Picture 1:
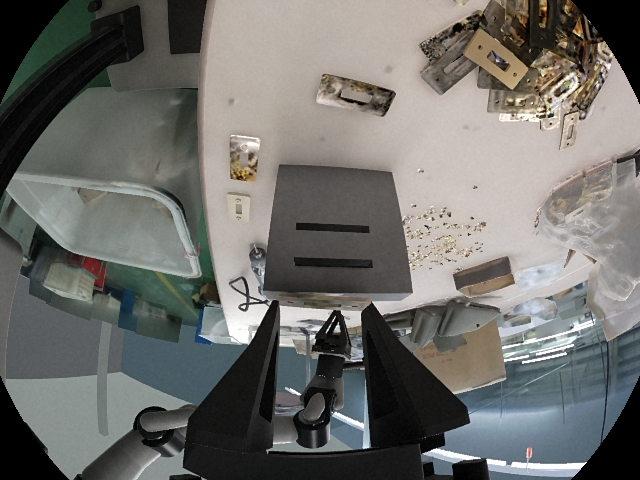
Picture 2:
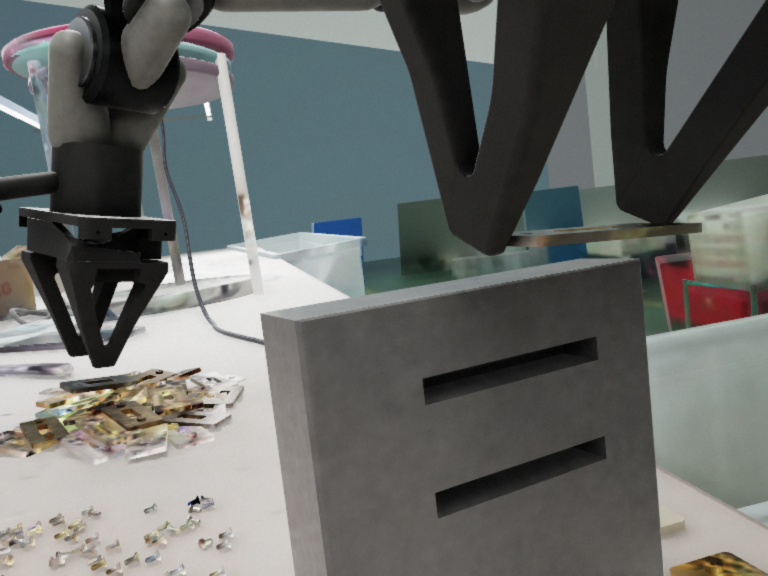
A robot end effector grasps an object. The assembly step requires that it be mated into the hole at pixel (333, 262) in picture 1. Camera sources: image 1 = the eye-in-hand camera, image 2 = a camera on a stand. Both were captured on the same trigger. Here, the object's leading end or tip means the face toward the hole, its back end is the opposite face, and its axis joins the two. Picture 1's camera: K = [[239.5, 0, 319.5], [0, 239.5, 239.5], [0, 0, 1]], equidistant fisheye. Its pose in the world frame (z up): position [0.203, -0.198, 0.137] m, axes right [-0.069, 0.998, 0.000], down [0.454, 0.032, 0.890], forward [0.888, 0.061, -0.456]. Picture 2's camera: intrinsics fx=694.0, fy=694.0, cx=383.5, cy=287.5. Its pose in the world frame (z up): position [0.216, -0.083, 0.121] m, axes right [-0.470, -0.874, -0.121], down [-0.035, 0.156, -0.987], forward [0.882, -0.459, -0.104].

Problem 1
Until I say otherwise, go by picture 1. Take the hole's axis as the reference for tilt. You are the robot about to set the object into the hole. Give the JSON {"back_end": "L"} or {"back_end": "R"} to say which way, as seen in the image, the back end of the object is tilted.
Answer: {"back_end": "L"}
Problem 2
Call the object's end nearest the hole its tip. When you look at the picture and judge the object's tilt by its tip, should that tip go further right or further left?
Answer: The tip should go further left.
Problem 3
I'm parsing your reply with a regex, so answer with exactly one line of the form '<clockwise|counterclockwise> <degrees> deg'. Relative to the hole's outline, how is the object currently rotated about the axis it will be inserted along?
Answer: clockwise 3 deg
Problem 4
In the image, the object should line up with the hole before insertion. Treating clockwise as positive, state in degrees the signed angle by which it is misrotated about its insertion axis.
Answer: +3°
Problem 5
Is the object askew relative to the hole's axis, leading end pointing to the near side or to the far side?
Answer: Near side
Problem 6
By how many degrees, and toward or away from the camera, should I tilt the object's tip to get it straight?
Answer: 2 degrees, away from the camera.
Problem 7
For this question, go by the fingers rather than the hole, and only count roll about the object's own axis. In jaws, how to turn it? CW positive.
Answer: -4°
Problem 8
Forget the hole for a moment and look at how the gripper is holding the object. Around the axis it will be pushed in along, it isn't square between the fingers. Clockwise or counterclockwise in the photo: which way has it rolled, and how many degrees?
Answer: clockwise, 4 degrees
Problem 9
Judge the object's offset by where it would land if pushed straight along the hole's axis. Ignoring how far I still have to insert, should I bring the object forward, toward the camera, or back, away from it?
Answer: I should bring it back.
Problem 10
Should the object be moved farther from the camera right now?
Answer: Yes
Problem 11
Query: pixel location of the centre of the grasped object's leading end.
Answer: (321, 307)
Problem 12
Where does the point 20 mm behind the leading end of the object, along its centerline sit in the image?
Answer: (324, 297)
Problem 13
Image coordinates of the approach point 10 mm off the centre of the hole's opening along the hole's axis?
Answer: (336, 256)
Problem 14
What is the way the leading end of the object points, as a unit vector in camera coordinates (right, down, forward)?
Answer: [-0.05, 0.49, 0.87]
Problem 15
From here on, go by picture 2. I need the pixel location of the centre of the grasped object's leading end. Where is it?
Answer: (553, 233)
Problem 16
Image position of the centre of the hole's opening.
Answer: (516, 368)
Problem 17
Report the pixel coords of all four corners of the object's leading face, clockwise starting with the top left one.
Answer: (468, 235), (627, 223), (627, 231), (468, 245)
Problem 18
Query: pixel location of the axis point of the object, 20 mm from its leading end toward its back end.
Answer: (625, 233)
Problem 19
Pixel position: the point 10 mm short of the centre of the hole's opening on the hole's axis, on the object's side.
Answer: (546, 374)
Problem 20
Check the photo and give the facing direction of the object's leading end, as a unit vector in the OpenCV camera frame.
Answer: [-0.49, -0.07, 0.87]
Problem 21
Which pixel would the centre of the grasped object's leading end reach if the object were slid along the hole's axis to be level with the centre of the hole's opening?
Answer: (532, 234)
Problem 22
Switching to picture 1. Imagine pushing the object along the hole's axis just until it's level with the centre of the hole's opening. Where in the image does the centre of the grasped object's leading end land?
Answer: (320, 309)
